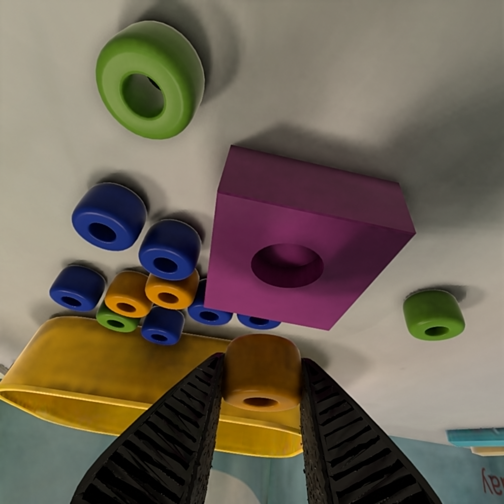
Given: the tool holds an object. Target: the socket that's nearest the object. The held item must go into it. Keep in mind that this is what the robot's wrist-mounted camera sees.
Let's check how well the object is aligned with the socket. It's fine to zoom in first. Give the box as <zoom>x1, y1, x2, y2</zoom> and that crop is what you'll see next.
<zoom>160, 180, 400, 420</zoom>
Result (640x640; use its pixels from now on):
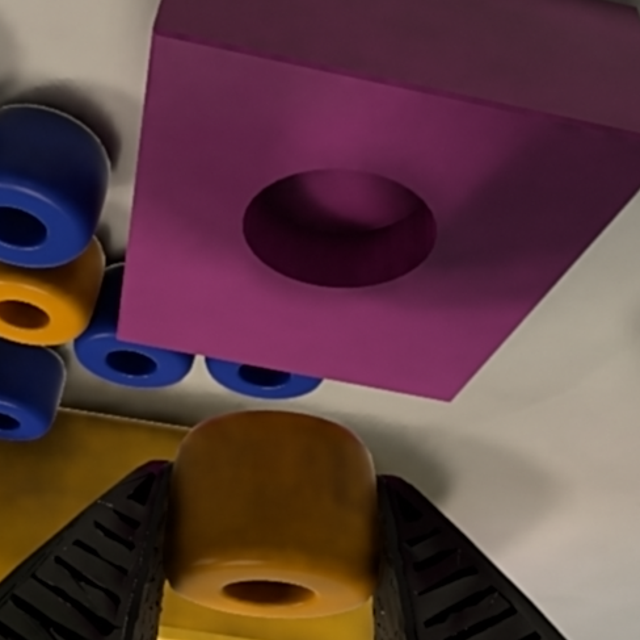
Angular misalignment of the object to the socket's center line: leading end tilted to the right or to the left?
Left
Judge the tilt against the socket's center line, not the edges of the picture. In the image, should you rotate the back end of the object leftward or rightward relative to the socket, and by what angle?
Leftward, 3°
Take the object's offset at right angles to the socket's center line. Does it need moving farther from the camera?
No.
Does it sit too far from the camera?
Yes.
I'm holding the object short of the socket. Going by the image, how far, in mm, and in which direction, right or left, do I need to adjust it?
7.1 mm, right
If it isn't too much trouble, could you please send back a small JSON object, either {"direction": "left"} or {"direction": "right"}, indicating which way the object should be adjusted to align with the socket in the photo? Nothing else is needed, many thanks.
{"direction": "right"}
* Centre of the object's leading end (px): [274, 447]
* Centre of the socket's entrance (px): [338, 233]
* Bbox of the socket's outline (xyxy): [242, 169, 436, 288]
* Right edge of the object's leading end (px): [369, 451]
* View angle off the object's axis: 67°
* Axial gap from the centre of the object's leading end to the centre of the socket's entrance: 28.2 mm
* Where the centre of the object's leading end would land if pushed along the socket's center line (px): [289, 281]
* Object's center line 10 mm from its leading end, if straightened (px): [268, 519]
